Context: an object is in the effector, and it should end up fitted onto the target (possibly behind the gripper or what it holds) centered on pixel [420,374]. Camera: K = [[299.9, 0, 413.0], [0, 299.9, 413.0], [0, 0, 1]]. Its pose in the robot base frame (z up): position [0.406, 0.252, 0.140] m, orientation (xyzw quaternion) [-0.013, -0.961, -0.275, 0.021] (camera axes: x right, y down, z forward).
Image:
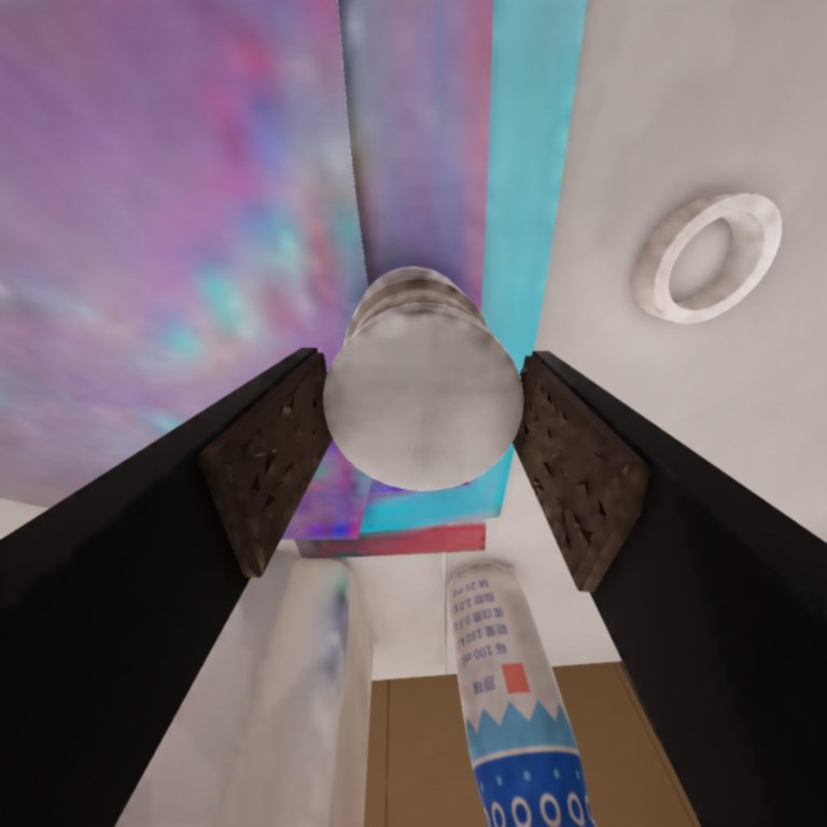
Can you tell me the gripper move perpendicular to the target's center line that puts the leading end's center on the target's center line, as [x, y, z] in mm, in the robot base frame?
[0.3, -2.1, 0.0]
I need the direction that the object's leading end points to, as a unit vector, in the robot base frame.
[-0.09, 0.07, -0.99]
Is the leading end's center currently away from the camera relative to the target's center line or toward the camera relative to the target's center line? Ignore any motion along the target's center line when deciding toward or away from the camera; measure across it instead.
away
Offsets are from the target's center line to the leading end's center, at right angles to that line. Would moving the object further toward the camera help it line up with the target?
Yes
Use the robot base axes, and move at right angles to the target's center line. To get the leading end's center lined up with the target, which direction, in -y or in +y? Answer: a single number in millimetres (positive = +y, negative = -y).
-2.1
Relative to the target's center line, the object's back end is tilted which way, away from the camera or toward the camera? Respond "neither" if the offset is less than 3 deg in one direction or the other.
toward
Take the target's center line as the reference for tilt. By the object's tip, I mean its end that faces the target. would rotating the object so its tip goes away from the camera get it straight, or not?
no
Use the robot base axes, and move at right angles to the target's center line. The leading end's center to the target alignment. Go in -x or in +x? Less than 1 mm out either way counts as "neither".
neither
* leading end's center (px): [422, 391]
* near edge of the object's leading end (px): [409, 302]
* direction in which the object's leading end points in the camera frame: [0.04, -0.47, 0.88]
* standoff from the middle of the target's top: 6.7 mm
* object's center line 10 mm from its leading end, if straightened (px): [425, 408]
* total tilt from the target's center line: 6 deg
